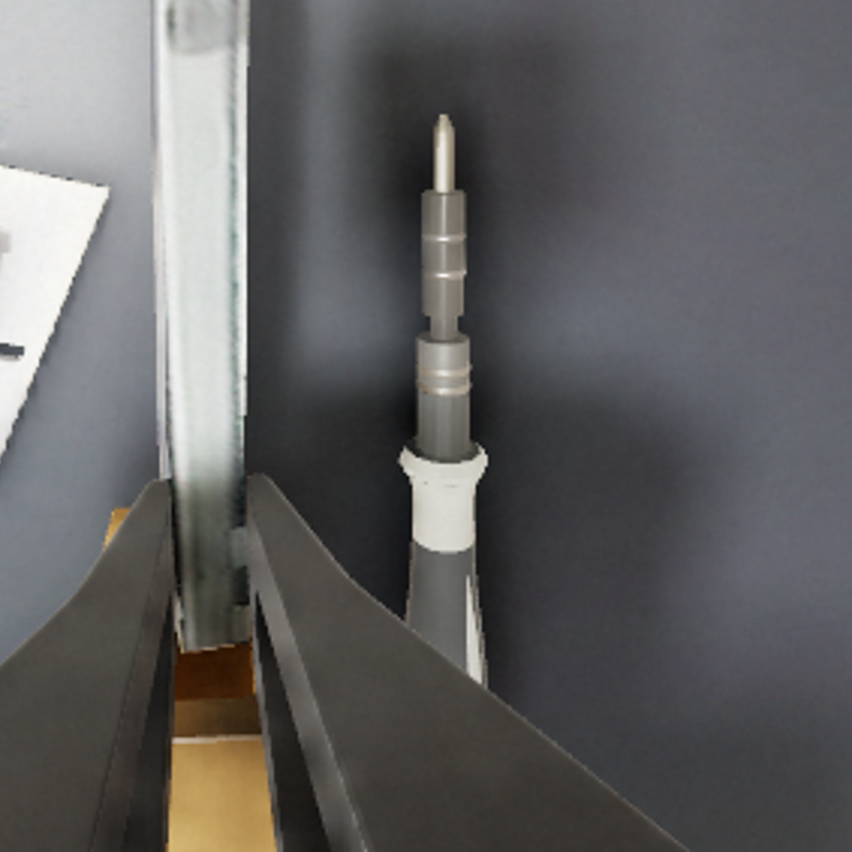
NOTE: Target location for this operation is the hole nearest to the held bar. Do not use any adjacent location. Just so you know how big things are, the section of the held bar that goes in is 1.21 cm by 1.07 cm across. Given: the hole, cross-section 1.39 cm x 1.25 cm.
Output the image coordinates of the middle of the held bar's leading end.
[208, 625]

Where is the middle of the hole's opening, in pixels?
[209, 663]

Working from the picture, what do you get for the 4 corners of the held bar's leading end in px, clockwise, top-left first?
[168, 605], [233, 595], [252, 647], [180, 659]

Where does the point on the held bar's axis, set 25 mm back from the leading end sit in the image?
[204, 471]

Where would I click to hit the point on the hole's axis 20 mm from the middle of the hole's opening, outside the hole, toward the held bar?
[204, 539]

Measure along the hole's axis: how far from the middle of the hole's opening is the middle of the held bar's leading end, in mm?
2.9 mm

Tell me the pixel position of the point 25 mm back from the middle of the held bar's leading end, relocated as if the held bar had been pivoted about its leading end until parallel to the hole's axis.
[201, 472]

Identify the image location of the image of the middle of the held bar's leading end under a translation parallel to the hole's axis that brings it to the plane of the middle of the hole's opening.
[209, 642]

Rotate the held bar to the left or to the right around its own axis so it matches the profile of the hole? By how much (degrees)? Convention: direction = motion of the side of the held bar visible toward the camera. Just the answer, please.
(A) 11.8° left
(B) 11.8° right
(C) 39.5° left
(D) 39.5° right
A

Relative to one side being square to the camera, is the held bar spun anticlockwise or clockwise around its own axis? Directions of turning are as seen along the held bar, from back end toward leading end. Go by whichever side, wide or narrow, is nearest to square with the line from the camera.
anticlockwise

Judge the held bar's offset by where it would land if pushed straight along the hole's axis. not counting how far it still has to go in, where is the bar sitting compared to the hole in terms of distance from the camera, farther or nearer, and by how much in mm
farther, 4.3 mm

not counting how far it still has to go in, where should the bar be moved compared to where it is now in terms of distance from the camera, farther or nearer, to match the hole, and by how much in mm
nearer, 4.3 mm

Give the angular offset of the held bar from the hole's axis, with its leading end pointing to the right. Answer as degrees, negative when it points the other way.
-1.0

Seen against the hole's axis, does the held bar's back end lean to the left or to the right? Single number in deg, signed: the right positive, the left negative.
1.0

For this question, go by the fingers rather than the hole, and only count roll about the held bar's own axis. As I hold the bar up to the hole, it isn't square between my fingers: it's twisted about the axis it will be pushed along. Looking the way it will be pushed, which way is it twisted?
Counterclockwise

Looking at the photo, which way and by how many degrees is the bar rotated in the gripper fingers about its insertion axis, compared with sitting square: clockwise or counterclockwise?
counterclockwise, 10.0°

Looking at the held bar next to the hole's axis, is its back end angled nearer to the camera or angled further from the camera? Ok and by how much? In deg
further, 0.3°
